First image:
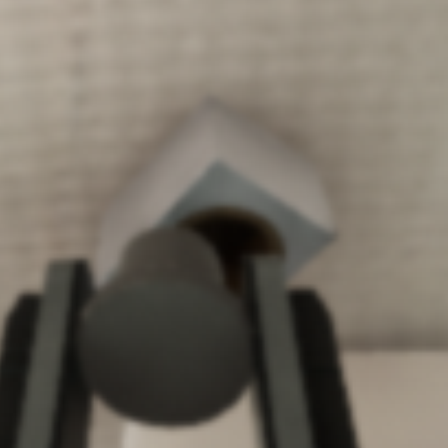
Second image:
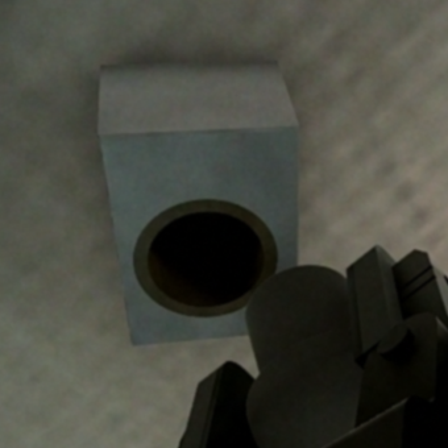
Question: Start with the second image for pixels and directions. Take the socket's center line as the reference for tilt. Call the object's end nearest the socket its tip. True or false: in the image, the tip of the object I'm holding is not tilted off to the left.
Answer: False

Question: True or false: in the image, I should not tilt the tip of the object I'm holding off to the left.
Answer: True

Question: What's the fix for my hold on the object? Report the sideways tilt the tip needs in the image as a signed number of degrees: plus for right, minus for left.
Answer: 5°

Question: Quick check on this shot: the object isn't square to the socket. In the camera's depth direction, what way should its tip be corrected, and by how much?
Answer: Away from the camera, 7°

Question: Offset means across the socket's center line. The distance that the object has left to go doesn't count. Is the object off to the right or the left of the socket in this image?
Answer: The right

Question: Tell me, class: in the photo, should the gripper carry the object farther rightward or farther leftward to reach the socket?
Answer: It should carry it farther leftward.

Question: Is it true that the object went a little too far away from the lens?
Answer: Yes

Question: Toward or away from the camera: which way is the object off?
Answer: Away from the camera

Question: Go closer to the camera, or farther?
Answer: Closer.
